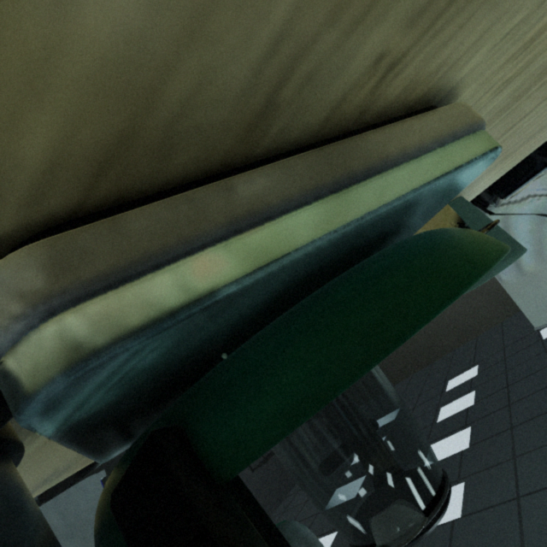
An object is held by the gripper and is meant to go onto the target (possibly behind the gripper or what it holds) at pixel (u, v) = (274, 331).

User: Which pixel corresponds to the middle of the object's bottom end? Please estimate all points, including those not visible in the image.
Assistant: (284, 350)

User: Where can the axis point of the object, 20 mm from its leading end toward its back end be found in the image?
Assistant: (312, 388)

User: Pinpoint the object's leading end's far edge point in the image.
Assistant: (292, 361)

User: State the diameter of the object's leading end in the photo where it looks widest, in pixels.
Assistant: 384 px

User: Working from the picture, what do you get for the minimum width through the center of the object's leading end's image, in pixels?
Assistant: 48 px

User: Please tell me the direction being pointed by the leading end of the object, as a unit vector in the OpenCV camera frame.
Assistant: [-0.59, -0.75, 0.29]

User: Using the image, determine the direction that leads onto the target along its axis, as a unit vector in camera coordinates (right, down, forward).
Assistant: [-0.58, -0.78, 0.24]

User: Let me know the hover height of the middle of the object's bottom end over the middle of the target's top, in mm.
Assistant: 6.9 mm

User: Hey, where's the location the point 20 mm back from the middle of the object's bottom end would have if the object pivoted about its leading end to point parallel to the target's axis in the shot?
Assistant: (311, 389)

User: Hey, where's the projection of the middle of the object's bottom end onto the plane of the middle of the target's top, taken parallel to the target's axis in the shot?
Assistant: (275, 338)

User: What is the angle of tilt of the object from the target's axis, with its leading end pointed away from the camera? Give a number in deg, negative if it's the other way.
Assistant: +3

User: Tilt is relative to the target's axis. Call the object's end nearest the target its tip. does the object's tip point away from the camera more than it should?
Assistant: yes

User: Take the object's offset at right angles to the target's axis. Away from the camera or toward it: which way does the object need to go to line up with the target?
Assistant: toward

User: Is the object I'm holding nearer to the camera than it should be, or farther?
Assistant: It's farther than it should be.

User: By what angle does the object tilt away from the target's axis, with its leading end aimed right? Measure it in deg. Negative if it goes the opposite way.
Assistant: -1
